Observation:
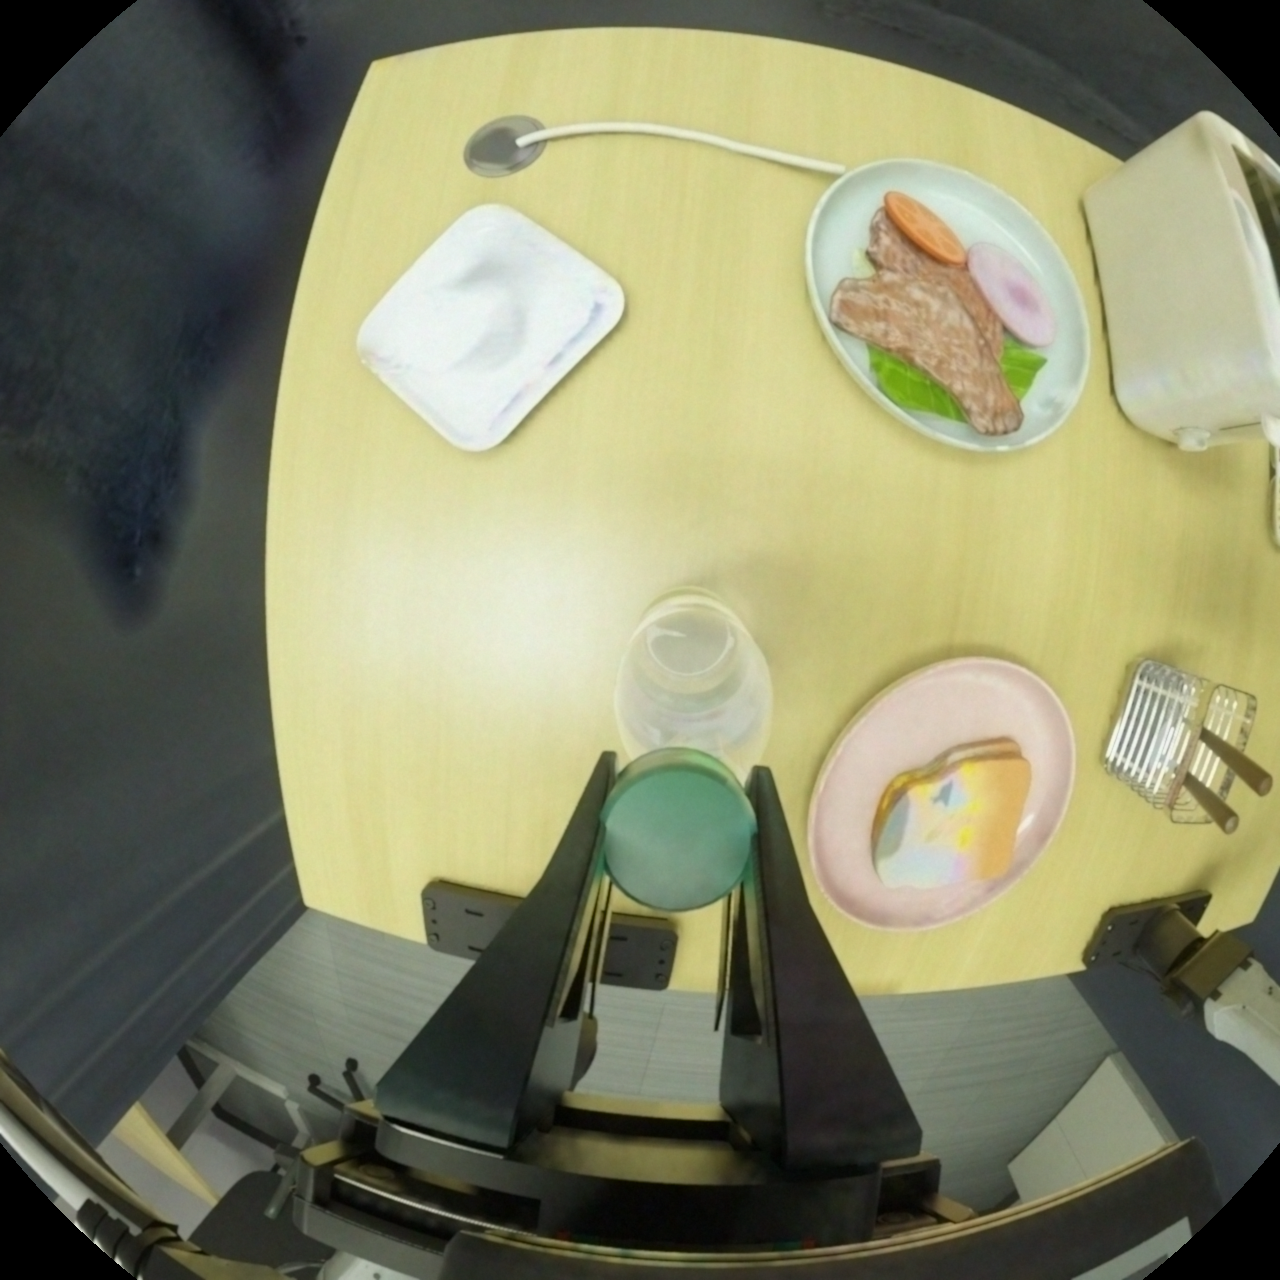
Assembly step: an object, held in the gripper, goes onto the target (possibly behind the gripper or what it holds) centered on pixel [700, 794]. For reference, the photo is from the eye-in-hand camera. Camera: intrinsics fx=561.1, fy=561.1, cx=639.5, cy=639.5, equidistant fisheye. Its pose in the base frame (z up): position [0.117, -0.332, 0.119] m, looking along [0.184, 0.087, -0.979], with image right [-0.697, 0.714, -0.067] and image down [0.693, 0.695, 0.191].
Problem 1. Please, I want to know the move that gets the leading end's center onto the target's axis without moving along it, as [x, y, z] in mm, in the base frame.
[-2.4, 6.2, 0.0]
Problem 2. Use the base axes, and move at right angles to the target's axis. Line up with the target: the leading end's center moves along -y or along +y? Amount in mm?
+y, 6.2 mm
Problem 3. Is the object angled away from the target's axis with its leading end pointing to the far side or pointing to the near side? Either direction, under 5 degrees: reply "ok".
Far side
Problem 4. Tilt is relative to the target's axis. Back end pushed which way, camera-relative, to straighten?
Away from the camera.
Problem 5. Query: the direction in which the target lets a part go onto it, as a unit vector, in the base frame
[0.00, 0.00, -1.00]
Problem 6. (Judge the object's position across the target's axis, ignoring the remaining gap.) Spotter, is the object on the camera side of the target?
Yes
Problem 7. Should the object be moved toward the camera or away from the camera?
away from the camera
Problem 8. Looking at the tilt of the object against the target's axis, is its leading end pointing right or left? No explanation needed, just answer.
Left
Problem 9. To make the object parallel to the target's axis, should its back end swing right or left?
Left
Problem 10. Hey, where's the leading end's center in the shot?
(675, 818)
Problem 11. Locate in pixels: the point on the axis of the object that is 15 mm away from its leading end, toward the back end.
(677, 837)
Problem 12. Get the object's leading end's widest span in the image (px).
147 px
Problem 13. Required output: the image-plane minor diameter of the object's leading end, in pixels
139 px
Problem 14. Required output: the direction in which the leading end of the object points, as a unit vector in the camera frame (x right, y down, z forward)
[0.04, 0.07, 1.00]
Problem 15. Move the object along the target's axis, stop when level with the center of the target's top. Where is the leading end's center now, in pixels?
(676, 784)
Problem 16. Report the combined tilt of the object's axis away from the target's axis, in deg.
15 degrees
